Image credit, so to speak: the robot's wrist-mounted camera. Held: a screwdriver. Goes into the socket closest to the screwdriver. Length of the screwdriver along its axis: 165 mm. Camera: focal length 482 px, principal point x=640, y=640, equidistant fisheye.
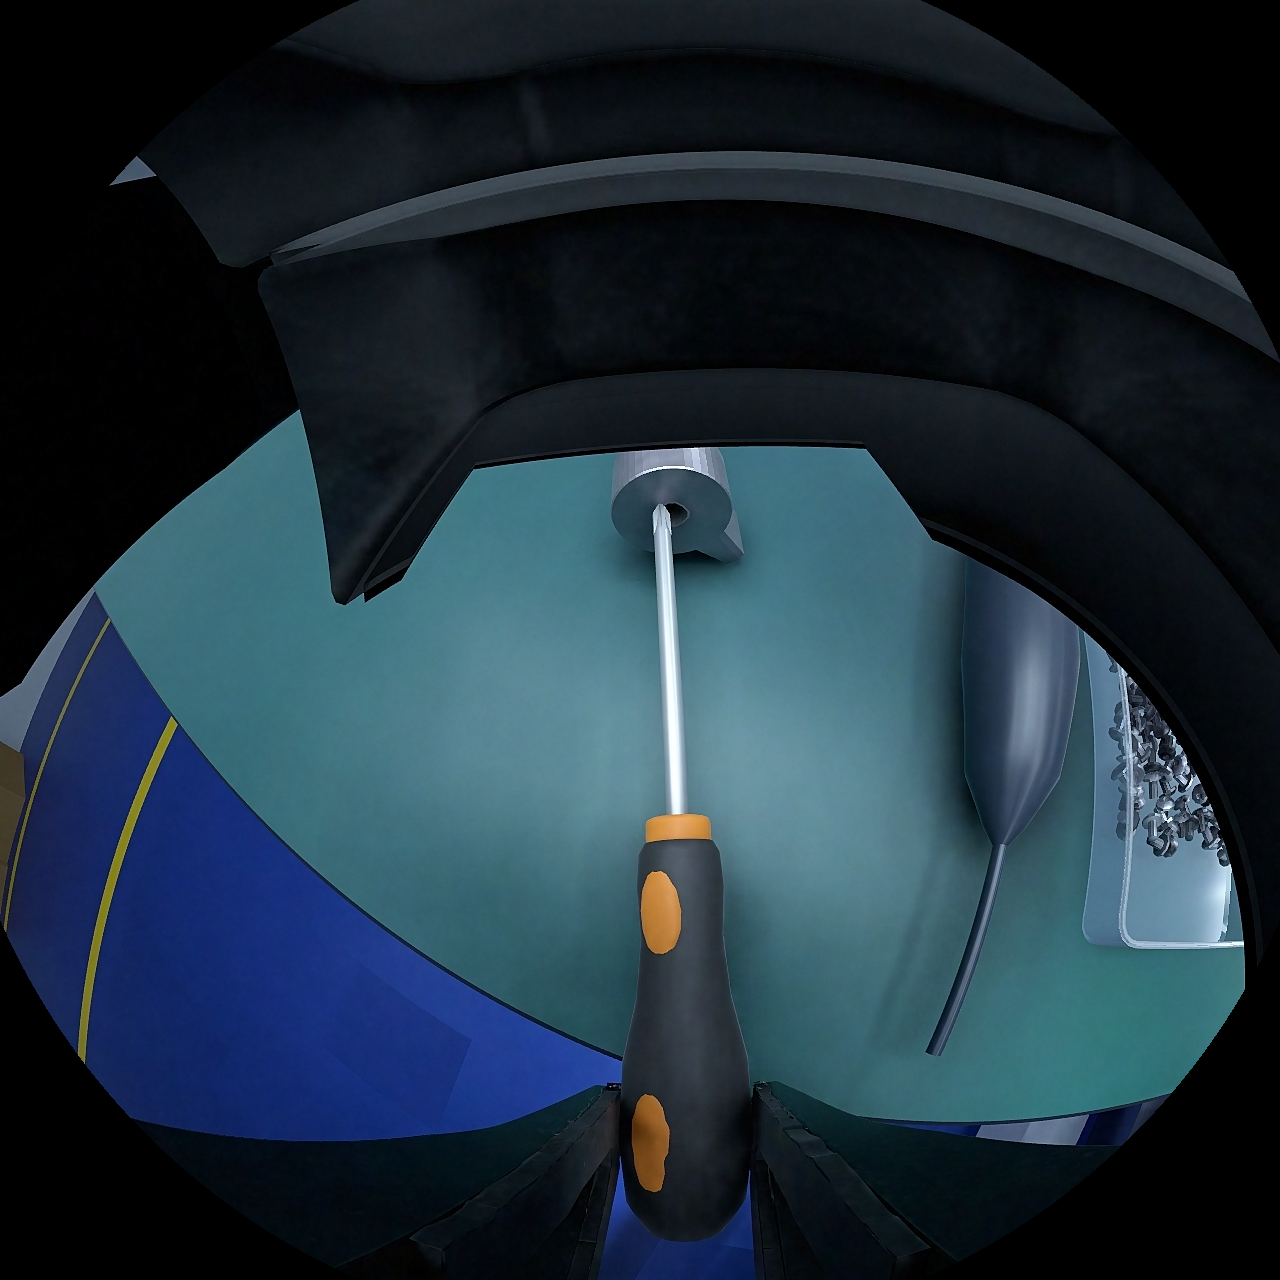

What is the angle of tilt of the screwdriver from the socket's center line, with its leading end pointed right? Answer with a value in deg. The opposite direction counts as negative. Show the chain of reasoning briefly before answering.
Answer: Leading end at x=660, y=505
50 mm back along its center line: x=670, y=674
If it were straight, that would be at x=667, y=675
The difference has a component of 3.6 px right
At about 4.9 px/mm, that's 3.6 / 4.9 = 0.7 mm
Its back end leans asin(0.7 / 50) = 1° that way, so its leading end points left
Answer: -1
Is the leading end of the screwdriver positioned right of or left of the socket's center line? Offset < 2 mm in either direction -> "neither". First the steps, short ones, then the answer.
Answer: Leading end at x=660, y=505, socket at x=671, y=514
Gap along the axis ≈ 0.5 mm
Pushed straight in, it lands at x=660, y=504
Its miss has a component of 10.9 px left
Scale that way ≈ 3.73 px/mm
Offset = 10.9 / 3.73 = 2.9 mm
Answer: left
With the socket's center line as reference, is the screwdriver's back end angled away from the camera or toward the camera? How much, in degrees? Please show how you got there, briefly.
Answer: Leading end at x=660, y=505
50 mm back along its center line: x=670, y=674
If it were straight, that would be at x=667, y=675
The difference has a component of 1.2 px toward the camera
At about 2.2 px/mm, that's 1.2 / 2.2 = 0.5 mm
Its back end leans asin(0.5 / 50) = 1° that way, so its leading end points away from the camera
Answer: toward, 1°
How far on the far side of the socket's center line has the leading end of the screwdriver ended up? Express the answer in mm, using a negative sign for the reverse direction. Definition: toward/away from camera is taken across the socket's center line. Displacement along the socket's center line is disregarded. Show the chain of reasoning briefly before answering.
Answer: Leading end at x=660, y=505, socket at x=671, y=514
Gap along the axis ≈ 0.5 mm
Pushed straight in, it lands at x=660, y=504
Its miss has a component of 11.0 px toward the camera
Scale that way ≈ 2.67 px/mm
Offset = 11.0 / 2.67 = 4.1 mm
Answer: -4.1
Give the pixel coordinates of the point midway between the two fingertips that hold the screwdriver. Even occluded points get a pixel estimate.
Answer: x=686, y=1112
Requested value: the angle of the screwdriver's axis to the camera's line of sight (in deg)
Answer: 42°
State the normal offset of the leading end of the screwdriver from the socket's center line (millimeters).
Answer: 5.0 mm
